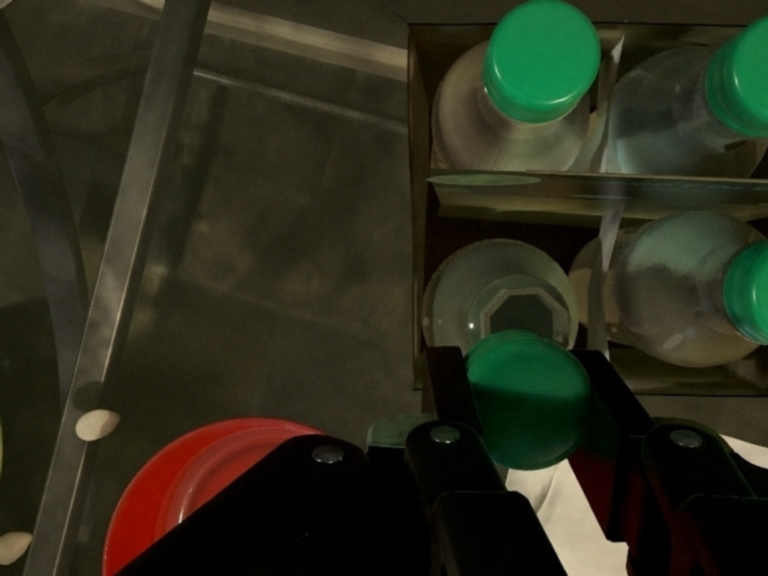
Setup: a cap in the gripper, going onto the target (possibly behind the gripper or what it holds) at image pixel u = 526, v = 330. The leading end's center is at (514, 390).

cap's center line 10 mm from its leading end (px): (523, 399)
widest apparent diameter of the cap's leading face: 123 px
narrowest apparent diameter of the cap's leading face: 120 px
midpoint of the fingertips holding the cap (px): (509, 388)
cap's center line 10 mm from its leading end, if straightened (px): (520, 397)
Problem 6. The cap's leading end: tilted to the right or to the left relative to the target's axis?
left
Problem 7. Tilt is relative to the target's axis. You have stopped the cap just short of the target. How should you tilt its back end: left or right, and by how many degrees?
Left, 4°
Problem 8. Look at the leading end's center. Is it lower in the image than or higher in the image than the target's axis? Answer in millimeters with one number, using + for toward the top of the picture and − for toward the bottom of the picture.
-11.4
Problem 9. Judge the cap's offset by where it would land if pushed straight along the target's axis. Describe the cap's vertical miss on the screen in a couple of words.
Too far down
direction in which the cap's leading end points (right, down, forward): [-0.01, -0.06, 1.00]
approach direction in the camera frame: [0.05, -0.01, 1.00]
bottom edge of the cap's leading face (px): (513, 450)
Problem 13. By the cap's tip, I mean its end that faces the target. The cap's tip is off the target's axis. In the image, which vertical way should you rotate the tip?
Down
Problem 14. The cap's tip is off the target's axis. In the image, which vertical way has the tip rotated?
Up
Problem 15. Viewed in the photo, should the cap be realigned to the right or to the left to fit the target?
Right
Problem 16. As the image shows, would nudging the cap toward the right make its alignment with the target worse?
No
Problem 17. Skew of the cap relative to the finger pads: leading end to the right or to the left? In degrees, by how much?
1 degree right
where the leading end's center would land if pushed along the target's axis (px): (505, 379)
